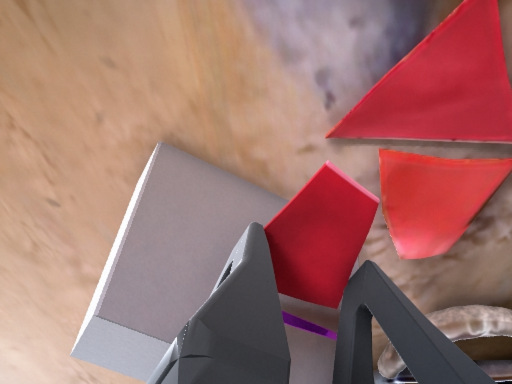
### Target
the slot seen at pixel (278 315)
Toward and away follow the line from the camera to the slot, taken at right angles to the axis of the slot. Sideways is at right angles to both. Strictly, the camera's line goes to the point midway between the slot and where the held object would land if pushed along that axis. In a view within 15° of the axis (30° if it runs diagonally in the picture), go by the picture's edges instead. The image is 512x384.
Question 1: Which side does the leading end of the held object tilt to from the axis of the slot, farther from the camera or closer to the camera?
Closer
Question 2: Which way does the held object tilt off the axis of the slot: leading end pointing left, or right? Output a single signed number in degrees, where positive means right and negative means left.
8.2
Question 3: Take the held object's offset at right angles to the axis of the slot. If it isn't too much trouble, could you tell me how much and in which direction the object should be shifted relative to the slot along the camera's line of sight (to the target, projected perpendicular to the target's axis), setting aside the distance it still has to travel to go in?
6.4 mm away from the camera
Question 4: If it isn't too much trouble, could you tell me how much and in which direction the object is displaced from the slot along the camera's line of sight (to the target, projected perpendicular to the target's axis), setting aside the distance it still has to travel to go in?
6.4 mm toward the camera
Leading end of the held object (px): (280, 292)
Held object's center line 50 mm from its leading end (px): (351, 177)
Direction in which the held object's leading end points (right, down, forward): [-0.39, 0.75, 0.53]
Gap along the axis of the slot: 1.46 cm
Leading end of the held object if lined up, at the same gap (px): (299, 293)
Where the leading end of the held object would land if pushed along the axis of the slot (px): (259, 314)
